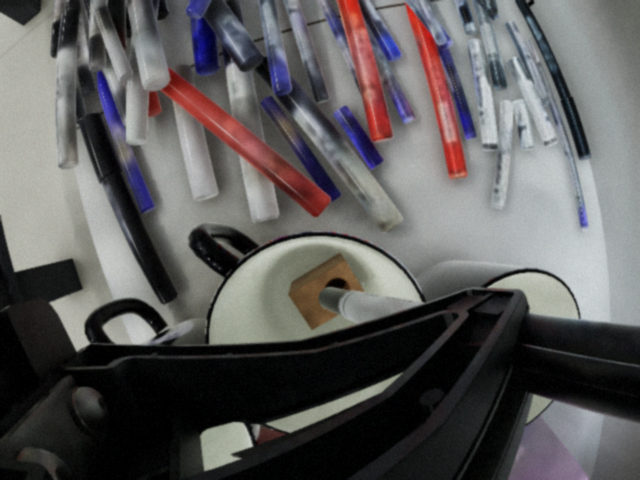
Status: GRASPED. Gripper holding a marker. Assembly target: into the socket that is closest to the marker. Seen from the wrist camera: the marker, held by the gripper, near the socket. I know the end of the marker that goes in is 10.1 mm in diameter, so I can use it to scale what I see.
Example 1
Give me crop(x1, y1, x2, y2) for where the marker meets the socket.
crop(270, 250, 380, 360)
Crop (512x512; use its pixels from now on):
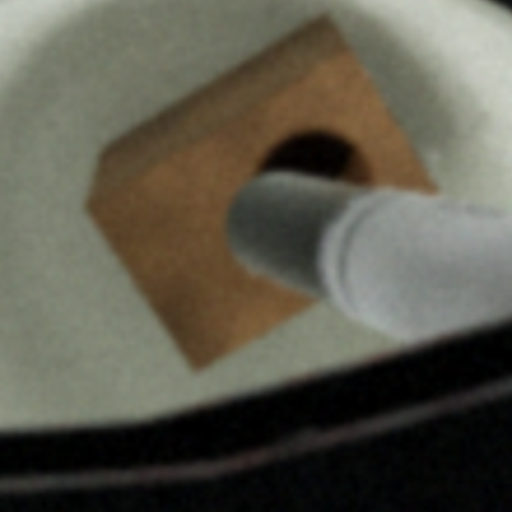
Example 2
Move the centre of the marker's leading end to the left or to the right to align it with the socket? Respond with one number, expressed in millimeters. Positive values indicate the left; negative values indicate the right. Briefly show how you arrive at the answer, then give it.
Leading end at [274, 224], socket at [314, 189]
Gap along the axis ≈ 28.9 mm
Pushed straight in, it lands at [262, 157]
Its miss has a component of 52.9 px to the left
Scale that way ≈ 8.7 px/mm
Offset = 52.9 / 8.7 = 6.1 mm
Answer: -6.1
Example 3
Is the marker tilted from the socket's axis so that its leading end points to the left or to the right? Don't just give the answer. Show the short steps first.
Leading end at [274, 224]
30 mm back along its center line: [394, 260]
If it were straight, that would be at [292, 327]
The difference has a component of 102.8 px to the right
At about 12.91 px/mm, that's 102.8 / 12.91 = 8.0 mm
Its back end leans asin(8.0 / 30) = 15° that way, so its leading end points to the left
Answer: Left
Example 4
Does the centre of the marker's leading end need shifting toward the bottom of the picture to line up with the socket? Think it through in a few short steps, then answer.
Leading end at [274, 224], socket at [314, 189]
Gap along the axis ≈ 28.9 mm
Pushed straight in, it lands at [262, 157]
Its miss has a component of 32.1 px toward the top of the picture
Scale that way ≈ 8.45 px/mm
Offset = 32.1 / 8.45 = 3.8 mm
Answer: Yes
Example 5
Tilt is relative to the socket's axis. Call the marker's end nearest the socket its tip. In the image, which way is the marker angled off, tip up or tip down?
Tip down
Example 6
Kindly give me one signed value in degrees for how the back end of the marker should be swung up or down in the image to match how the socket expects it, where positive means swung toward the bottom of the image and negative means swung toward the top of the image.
+9°
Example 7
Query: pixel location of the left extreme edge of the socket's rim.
[255, 189]
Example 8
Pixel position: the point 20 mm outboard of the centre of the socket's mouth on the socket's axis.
[329, 236]
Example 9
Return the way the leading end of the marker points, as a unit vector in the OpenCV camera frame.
[-0.29, 0.07, 0.96]
